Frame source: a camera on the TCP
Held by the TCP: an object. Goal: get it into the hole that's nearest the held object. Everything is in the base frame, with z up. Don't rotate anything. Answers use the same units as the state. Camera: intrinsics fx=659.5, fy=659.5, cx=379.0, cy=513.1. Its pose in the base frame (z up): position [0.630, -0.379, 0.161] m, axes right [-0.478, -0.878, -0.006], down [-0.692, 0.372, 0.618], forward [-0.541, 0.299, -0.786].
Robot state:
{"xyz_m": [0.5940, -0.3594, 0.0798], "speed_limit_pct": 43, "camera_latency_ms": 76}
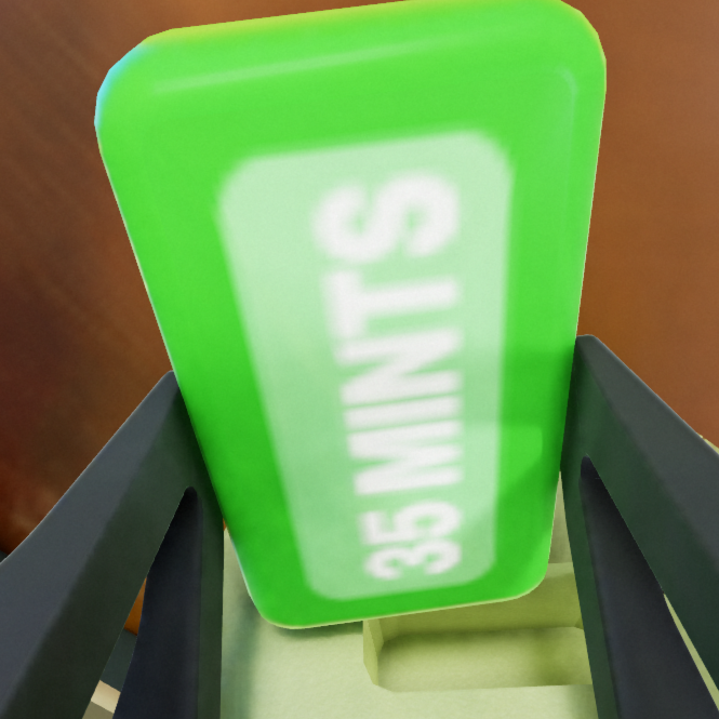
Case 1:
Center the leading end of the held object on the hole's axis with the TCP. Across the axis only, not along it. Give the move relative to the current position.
[-0.0101, -0.0158, 0.0064]

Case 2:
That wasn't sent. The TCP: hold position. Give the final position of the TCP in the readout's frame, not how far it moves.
[0.5940, -0.3594, 0.0798]
